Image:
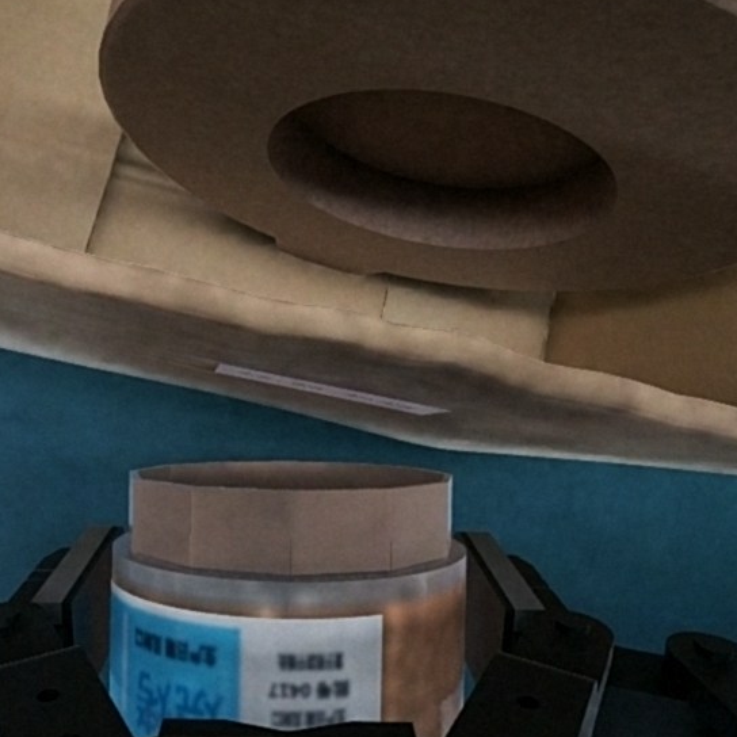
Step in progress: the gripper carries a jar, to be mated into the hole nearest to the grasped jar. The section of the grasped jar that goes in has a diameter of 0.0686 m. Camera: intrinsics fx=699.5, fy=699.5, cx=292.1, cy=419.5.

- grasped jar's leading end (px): (290, 471)
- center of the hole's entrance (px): (433, 186)
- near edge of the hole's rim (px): (465, 95)
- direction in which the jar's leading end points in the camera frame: [0.02, -1.00, -0.01]
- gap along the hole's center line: 63.1 mm
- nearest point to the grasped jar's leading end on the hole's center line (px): (367, 488)
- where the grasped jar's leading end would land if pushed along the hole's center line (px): (358, 169)
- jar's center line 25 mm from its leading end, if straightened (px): (263, 595)

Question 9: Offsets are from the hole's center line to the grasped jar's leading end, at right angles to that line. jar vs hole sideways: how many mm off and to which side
15.5 mm, left

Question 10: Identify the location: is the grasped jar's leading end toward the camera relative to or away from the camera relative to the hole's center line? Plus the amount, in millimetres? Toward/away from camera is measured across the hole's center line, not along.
0.9 mm toward

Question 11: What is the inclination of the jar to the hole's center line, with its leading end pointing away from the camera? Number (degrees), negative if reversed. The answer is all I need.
-4.7

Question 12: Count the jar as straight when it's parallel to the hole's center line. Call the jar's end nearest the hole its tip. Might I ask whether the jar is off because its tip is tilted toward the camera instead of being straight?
Yes

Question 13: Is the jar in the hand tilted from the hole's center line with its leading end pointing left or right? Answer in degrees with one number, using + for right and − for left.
-11.4
